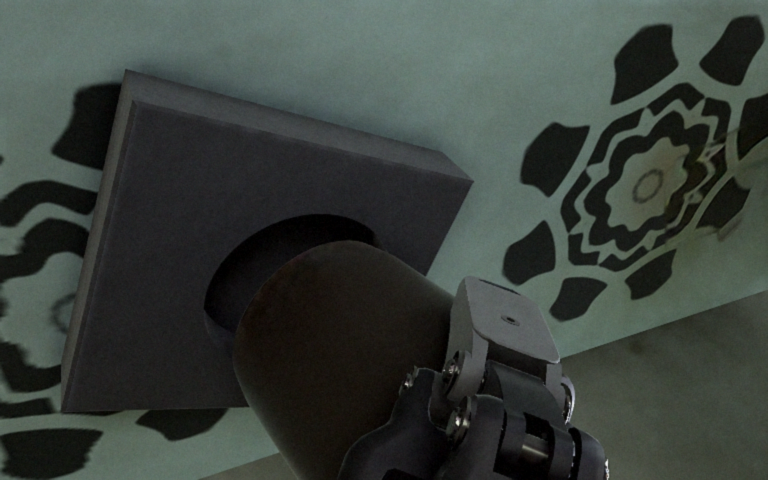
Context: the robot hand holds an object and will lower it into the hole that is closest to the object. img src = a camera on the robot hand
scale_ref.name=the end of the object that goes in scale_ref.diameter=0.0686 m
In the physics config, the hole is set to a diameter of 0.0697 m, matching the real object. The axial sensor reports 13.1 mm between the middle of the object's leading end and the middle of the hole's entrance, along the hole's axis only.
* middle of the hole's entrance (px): x=303, y=297
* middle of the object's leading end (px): x=315, y=319
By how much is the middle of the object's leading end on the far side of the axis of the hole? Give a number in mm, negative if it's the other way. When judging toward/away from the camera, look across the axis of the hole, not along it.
0
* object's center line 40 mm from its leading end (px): x=388, y=392
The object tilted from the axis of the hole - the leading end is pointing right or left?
left
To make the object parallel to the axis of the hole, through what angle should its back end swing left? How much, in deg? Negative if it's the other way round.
15
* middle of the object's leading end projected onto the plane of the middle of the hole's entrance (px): x=303, y=296
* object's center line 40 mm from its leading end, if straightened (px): x=357, y=405
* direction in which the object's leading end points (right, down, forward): [-0.63, -0.47, 0.62]
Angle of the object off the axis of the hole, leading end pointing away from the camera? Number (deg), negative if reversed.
-5
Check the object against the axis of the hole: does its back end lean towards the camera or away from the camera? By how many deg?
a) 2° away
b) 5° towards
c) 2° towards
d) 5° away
d
